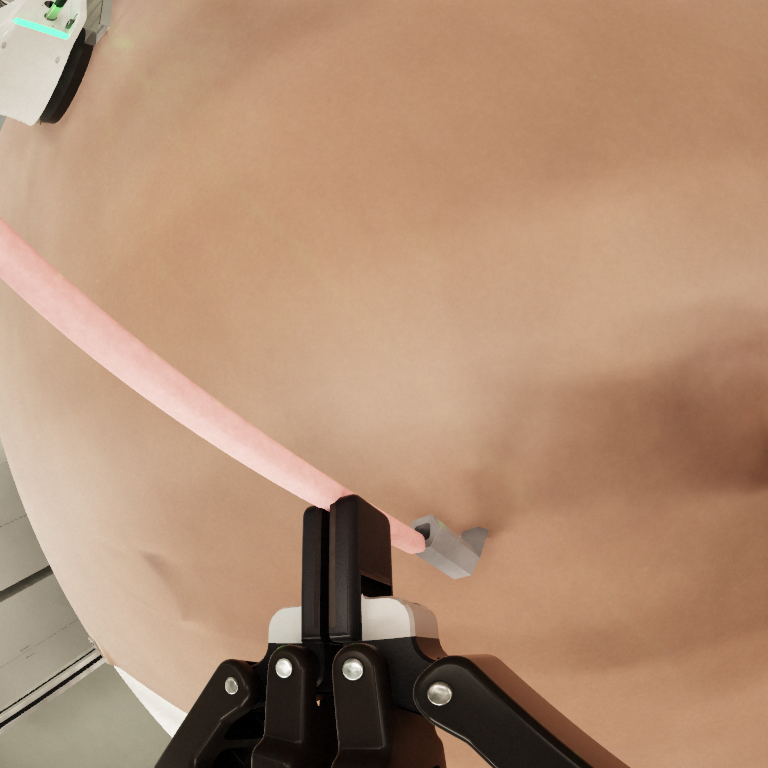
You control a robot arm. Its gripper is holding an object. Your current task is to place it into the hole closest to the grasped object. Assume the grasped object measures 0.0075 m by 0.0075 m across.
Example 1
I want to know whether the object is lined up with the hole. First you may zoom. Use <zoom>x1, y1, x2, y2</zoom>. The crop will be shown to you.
<zoom>360, 500, 460, 600</zoom>
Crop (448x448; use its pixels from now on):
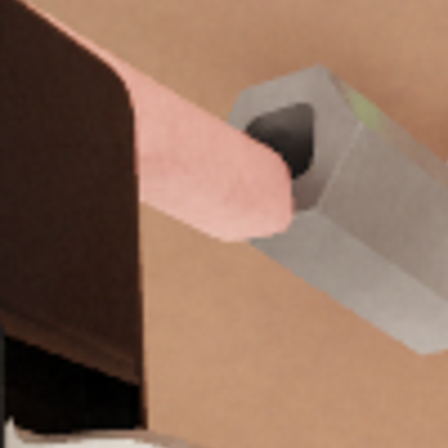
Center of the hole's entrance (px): x=277, y=146
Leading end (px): x=260, y=202
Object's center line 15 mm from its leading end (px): x=190, y=165
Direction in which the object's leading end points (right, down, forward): [0.45, 0.54, 0.71]
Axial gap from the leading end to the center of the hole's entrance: 1 mm
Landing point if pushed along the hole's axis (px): x=268, y=208
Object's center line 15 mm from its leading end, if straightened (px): x=156, y=129
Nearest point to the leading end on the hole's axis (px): x=269, y=140

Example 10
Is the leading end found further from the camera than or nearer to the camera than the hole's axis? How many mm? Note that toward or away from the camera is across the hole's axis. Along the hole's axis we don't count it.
Nearer, 4 mm

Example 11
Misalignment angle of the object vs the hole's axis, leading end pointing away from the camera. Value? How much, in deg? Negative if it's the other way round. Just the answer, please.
+19

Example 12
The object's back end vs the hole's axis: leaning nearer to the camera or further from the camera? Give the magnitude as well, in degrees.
Nearer, 19°

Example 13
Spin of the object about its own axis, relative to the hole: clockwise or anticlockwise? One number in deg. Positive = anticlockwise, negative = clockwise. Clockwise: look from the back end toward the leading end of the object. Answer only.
+1

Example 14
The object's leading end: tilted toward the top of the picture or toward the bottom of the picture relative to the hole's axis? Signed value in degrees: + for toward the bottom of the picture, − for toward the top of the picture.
-3

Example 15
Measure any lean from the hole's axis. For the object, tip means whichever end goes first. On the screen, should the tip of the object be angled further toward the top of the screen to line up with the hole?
No
